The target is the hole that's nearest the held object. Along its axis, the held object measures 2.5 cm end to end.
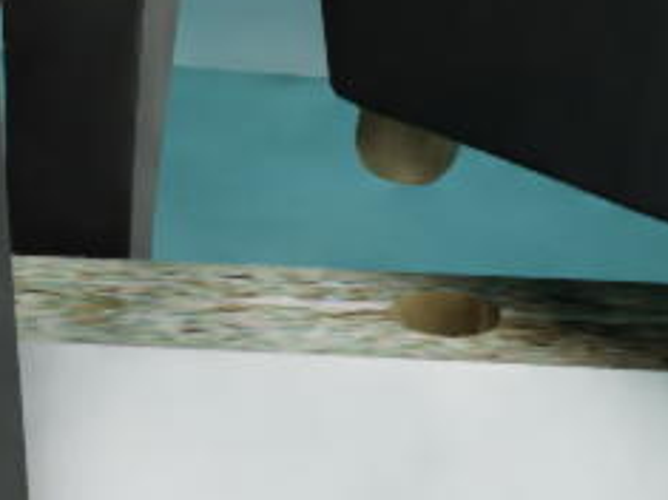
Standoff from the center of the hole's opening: 8.2 mm
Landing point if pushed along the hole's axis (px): [398, 273]
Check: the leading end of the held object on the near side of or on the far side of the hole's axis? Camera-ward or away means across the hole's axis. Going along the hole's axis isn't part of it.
Far side
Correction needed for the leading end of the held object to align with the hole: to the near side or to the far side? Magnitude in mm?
7.3 mm to the near side
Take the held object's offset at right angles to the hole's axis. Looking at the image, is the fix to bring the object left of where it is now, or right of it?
The fix is to bring it right.
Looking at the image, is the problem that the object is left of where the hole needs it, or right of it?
It's left of it.
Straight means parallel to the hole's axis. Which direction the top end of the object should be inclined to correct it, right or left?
It should be inclined to the left.
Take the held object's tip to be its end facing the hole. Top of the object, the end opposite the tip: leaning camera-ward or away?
Camera-ward
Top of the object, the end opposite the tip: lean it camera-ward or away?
Away
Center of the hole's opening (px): [444, 313]
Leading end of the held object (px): [401, 170]
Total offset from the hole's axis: 8.2 mm
